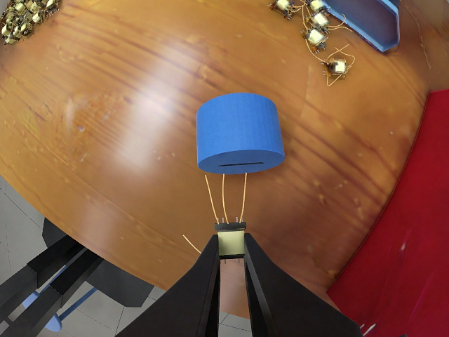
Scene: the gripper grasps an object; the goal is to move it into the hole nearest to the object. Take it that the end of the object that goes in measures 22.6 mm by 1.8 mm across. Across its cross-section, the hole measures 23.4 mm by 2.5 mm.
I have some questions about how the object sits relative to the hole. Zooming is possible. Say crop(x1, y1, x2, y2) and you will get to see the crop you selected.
crop(160, 130, 310, 280)
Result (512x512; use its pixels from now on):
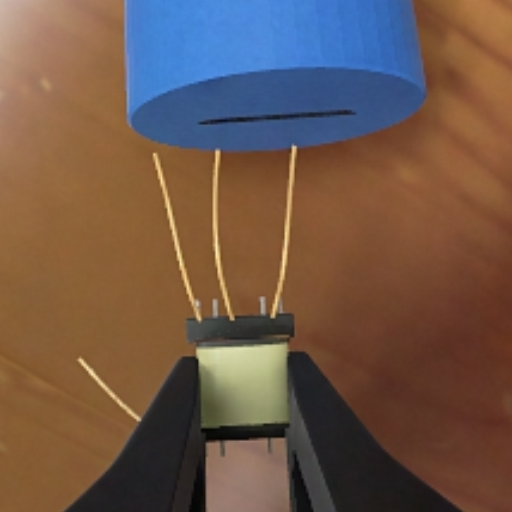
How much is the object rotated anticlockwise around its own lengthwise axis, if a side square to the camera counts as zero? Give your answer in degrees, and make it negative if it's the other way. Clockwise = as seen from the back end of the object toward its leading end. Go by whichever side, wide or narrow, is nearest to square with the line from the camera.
-1
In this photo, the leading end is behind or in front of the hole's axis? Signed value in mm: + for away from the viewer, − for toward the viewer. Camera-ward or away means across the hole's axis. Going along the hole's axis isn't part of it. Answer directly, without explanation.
-9.5
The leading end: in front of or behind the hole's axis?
In front
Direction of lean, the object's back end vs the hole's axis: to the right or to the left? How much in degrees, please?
Left, 1°
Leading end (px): x=224, y=149
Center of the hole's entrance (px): x=278, y=117
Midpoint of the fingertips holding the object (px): x=243, y=383
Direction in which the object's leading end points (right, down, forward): [-0.05, -0.97, 0.24]
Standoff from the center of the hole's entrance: 7.1 mm
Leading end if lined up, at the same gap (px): x=281, y=157
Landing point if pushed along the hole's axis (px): x=221, y=105
